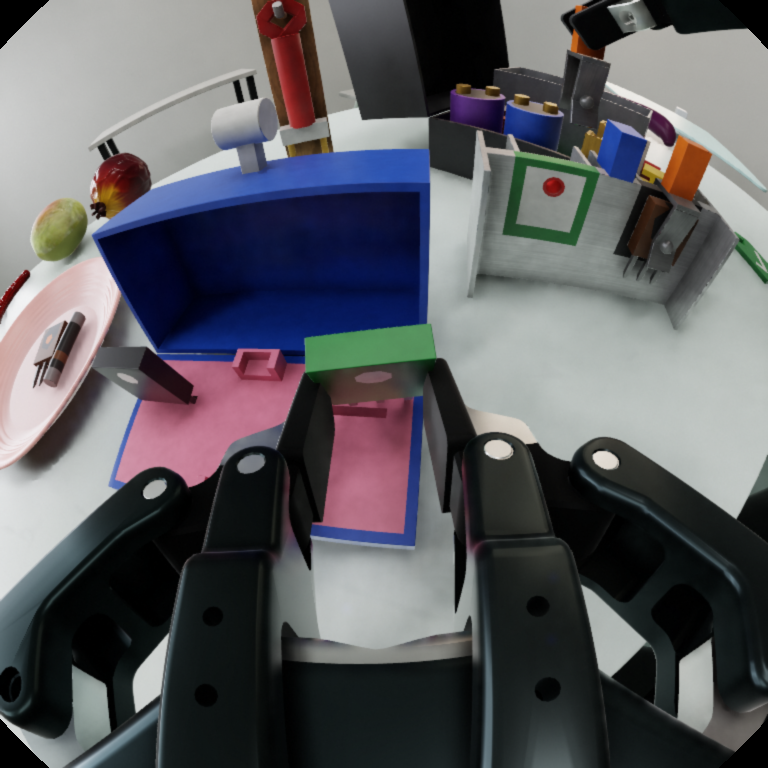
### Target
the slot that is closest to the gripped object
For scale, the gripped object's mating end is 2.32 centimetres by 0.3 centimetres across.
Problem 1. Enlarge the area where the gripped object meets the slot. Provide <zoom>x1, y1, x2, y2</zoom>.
<zoom>250, 210, 510, 470</zoom>
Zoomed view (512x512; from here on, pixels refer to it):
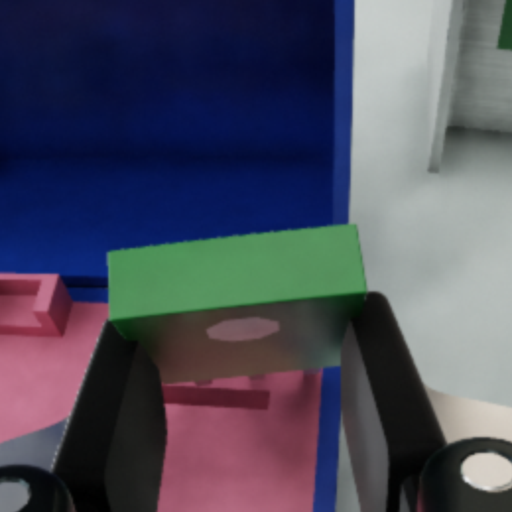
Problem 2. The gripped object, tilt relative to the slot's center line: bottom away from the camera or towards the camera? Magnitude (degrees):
Away, 15°
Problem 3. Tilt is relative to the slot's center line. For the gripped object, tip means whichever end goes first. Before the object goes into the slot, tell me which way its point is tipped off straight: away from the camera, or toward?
Away
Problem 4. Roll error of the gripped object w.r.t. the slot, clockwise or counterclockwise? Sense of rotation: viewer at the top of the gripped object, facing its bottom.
Counterclockwise
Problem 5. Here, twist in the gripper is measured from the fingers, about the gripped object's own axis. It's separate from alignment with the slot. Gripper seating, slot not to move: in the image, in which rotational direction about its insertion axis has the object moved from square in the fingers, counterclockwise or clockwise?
Counterclockwise
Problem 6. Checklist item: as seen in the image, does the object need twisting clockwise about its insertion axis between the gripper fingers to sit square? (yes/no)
Yes
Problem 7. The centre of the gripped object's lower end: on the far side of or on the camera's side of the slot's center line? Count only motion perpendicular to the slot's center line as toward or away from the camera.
Far side
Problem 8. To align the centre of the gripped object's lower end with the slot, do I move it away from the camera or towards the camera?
Towards
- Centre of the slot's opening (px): [204, 396]
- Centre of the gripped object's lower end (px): [258, 376]
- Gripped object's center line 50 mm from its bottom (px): [236, 282]
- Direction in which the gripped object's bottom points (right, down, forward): [0.04, 0.28, 0.96]
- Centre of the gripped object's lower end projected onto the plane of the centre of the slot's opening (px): [258, 379]
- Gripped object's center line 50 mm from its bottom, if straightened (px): [227, 197]
